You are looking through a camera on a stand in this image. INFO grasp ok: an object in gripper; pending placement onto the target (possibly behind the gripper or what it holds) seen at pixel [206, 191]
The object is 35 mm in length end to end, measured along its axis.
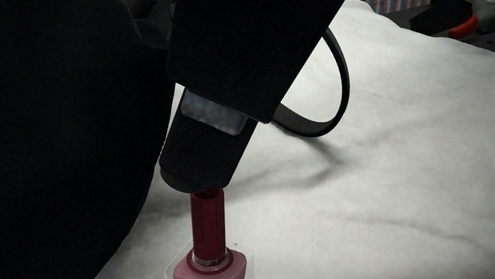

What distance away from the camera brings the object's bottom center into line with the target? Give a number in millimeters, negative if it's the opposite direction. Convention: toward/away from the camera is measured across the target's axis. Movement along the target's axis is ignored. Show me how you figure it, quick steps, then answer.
Bottom at (184, 176), target at (206, 191)
Gap along the axis ≈ 14.4 mm
Pushed straight on, it lands at (187, 210)
Its miss has a component of 18.2 px towards the camera
Scale that way ≈ 1.71 px/mm
Offset = 18.2 / 1.71 = 10.6 mm
So: +10.6
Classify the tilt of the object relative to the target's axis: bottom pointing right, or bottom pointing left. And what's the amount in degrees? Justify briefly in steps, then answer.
Bottom at (184, 176)
10 mm back along its center line: (193, 153)
If it were straight, that would be at (182, 150)
The difference has a component of 10.2 px right
At about 3.11 px/mm, that's 10.2 / 3.11 = 3.3 mm
Its tail end leans asin(3.3 / 10) = 19° that way, so its bottom points left
So: 19° left
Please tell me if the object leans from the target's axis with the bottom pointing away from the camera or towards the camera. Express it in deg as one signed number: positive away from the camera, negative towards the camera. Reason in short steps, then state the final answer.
Bottom at (184, 176)
10 mm back along its center line: (193, 153)
If it were straight, that would be at (182, 150)
The difference has a component of 1.8 px towards the camera
At about 1.65 px/mm, that's 1.8 / 1.65 = 1.1 mm
Its tail end leans asin(1.1 / 10) = 6° that way, so its bottom points away from the camera
So: +6
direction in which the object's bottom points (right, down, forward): [-0.33, 0.77, 0.55]
